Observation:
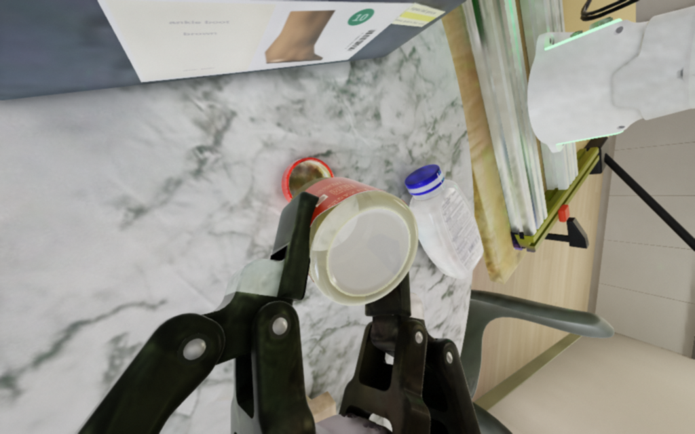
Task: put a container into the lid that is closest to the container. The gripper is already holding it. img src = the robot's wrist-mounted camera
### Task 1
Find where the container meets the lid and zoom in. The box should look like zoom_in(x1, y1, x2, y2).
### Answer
zoom_in(160, 20, 490, 350)
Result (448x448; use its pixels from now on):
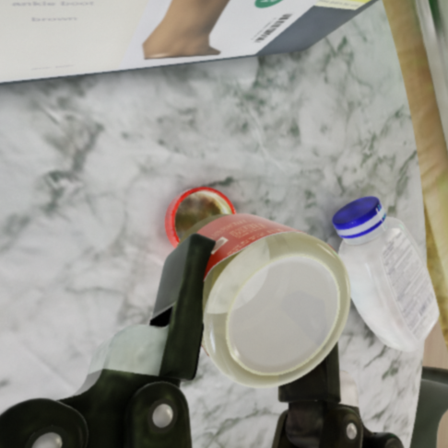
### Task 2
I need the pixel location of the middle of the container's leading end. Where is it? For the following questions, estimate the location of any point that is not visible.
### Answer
(223, 265)
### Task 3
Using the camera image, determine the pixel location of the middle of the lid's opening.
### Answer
(206, 223)
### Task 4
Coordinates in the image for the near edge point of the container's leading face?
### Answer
(171, 265)
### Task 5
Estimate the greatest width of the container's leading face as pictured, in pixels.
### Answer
104
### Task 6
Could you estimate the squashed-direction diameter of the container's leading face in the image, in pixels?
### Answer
93
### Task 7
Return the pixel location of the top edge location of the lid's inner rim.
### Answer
(207, 189)
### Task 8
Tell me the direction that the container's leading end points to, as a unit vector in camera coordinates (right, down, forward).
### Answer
[-0.43, -0.29, 0.86]
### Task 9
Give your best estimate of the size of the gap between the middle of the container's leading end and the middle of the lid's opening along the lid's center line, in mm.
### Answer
70.5
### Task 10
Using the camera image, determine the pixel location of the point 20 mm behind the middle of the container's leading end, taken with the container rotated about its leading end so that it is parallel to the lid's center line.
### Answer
(250, 270)
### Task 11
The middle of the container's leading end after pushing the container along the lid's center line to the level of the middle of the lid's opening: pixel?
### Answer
(167, 256)
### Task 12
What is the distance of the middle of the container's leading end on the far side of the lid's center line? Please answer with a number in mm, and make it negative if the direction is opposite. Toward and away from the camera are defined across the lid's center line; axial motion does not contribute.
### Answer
-24.4
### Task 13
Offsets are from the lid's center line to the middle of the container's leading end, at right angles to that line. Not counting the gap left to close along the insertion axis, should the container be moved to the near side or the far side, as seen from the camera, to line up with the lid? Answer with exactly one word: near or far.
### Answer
far
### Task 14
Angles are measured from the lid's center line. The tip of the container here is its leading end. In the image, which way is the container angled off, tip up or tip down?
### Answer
Tip up
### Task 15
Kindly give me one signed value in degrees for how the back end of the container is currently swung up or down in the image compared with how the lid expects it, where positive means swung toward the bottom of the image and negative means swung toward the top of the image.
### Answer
+12°
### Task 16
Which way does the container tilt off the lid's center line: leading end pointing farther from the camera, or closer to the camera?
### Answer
Farther
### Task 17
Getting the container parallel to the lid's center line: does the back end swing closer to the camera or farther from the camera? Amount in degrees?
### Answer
6° farther
